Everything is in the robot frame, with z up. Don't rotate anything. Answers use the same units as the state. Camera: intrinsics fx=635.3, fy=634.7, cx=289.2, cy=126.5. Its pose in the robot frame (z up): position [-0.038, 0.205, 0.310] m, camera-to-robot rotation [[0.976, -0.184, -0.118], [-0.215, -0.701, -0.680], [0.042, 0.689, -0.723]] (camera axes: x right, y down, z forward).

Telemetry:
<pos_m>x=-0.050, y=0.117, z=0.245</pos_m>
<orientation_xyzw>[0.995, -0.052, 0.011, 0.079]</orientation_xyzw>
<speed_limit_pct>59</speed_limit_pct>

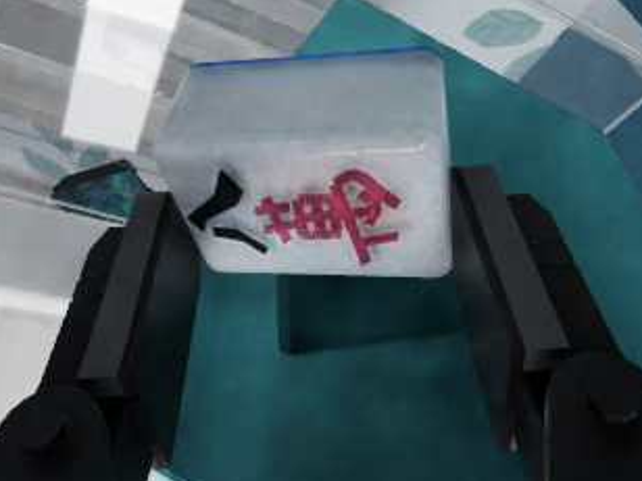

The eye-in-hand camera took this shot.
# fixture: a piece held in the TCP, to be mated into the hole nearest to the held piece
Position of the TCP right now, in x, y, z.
x=-0.050, y=0.117, z=0.245
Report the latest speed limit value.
59%
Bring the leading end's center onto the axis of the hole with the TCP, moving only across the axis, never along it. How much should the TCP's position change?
x=0.010, y=0.000, z=0.004
